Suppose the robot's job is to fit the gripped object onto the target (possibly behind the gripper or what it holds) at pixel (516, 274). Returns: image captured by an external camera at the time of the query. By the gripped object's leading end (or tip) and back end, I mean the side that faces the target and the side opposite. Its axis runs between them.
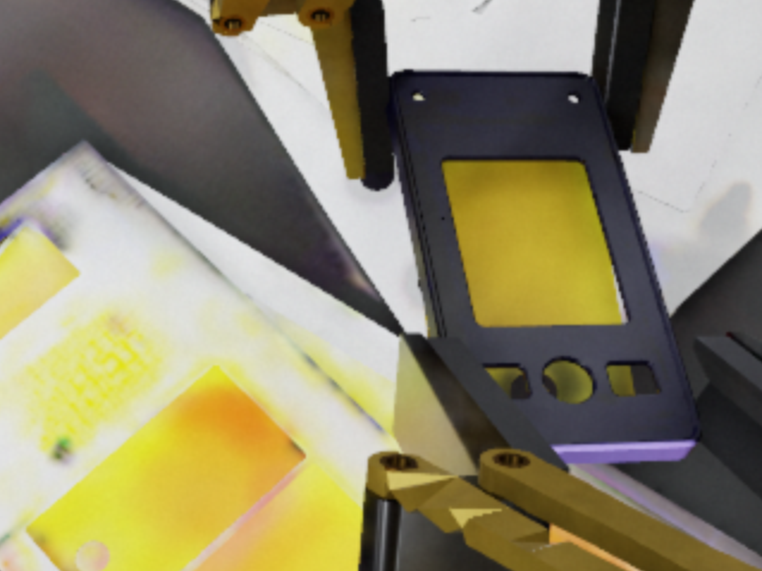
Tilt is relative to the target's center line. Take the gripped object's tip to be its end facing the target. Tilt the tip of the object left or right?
Right

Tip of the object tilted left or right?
Left

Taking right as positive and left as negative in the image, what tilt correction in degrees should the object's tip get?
12.6°

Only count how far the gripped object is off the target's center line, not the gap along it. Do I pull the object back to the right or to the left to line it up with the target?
left

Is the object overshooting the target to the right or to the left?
right

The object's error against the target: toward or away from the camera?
Toward

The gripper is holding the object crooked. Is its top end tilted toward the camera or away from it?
away

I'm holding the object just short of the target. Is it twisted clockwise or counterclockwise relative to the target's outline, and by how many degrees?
Counterclockwise, 2.7 degrees.

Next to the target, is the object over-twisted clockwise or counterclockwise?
counterclockwise

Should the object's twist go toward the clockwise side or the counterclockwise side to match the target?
clockwise
